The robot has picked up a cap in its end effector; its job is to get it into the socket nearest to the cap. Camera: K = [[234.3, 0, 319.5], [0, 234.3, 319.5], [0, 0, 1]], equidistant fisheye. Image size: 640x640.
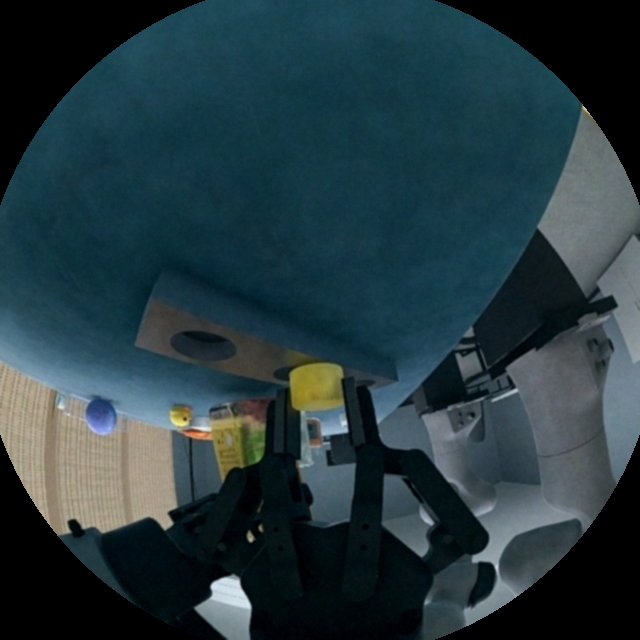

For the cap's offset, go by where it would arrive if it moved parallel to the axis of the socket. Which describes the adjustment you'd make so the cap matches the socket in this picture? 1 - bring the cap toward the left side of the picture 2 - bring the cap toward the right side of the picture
1
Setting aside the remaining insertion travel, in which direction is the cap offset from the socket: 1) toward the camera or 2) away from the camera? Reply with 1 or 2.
1
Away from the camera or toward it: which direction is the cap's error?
Toward the camera.
